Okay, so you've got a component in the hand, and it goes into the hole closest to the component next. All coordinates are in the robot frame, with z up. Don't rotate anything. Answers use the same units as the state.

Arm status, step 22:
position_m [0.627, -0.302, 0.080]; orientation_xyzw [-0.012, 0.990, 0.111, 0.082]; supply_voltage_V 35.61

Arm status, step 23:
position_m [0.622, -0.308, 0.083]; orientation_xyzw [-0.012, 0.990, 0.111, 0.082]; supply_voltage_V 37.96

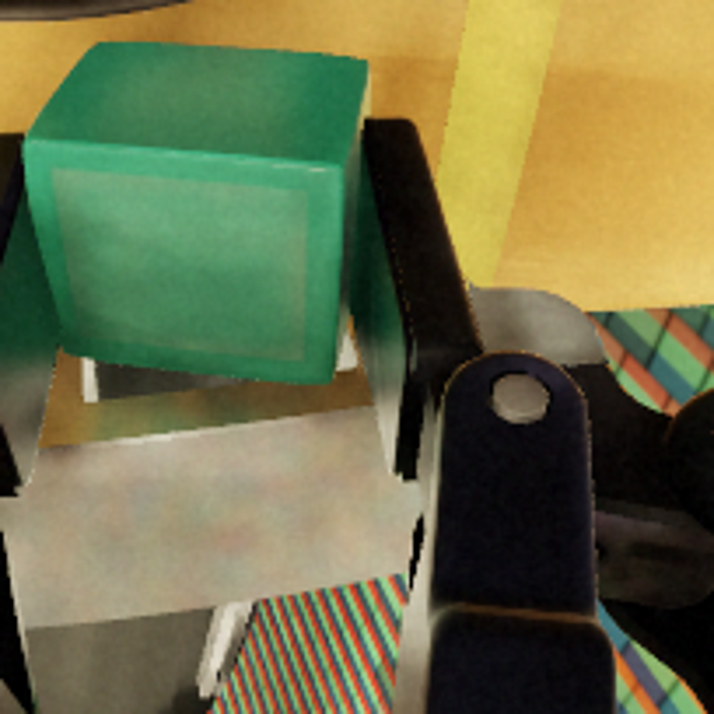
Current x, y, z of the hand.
[0.622, -0.308, 0.083]
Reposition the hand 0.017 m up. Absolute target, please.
[0.622, -0.308, 0.100]
